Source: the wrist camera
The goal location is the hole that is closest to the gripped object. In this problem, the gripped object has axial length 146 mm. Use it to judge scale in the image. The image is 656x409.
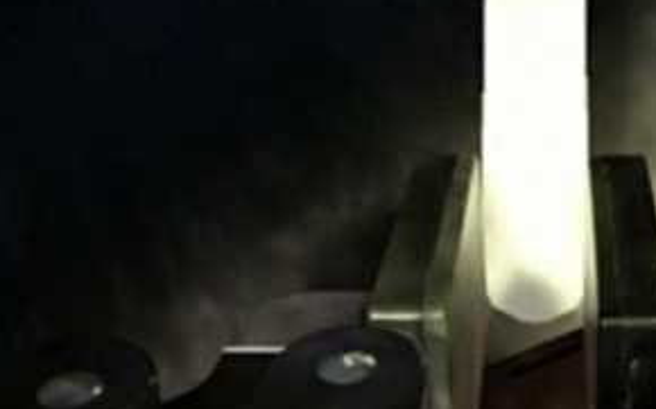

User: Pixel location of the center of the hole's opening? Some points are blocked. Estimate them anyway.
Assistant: x=553, y=357
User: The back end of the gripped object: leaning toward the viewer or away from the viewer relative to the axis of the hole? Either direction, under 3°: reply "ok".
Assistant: toward
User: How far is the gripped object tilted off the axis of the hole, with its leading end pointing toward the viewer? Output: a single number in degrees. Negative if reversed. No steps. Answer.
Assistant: -8
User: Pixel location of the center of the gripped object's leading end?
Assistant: x=537, y=319
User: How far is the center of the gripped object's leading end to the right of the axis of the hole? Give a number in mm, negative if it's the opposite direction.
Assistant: +0.4
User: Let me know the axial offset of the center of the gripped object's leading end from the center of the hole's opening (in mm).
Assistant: 5.8 mm
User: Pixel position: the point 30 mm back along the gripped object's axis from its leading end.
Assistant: x=530, y=86
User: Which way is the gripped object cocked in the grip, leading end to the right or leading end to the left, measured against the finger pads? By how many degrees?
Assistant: right, 2°
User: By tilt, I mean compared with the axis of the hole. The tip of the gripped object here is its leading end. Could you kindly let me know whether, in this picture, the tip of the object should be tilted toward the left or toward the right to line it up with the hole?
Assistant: The tip should be tilted toward the right.
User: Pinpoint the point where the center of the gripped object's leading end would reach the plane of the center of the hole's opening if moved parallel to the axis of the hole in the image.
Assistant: x=557, y=357
